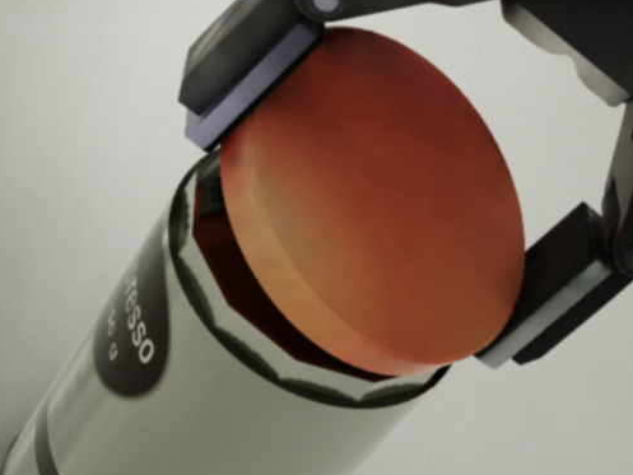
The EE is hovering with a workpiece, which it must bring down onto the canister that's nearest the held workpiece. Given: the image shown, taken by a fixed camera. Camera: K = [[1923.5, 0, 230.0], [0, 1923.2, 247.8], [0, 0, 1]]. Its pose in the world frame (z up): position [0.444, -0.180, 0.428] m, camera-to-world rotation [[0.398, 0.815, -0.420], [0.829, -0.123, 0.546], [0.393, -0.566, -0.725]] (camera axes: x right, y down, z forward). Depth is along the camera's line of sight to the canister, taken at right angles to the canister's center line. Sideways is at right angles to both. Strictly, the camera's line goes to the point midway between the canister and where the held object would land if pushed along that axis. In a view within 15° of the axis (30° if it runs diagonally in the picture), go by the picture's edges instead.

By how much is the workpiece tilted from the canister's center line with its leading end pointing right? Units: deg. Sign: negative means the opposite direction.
-16

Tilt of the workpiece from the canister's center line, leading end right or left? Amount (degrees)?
16° left
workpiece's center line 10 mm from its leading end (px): (393, 189)
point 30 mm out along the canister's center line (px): (399, 163)
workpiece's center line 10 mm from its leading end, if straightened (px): (384, 179)

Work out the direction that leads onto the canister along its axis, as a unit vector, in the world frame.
[0.00, 0.00, -1.00]
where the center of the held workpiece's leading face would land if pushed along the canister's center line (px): (335, 243)
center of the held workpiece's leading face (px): (363, 207)

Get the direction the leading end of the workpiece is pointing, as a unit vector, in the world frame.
[-0.25, -0.13, -0.96]

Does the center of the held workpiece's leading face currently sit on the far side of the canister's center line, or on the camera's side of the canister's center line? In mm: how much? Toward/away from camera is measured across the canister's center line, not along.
0 mm
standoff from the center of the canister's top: 14 mm
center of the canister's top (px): (336, 245)
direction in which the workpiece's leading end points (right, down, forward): [-0.59, 0.35, 0.73]

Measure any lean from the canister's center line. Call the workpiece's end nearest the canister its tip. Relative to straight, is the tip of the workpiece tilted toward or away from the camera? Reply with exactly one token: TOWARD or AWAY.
AWAY

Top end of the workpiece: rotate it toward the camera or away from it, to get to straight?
Away

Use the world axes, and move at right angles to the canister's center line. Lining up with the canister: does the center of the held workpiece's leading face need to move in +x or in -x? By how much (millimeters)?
1 mm +x

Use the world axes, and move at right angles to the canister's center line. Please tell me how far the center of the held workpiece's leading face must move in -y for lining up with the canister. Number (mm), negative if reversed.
0
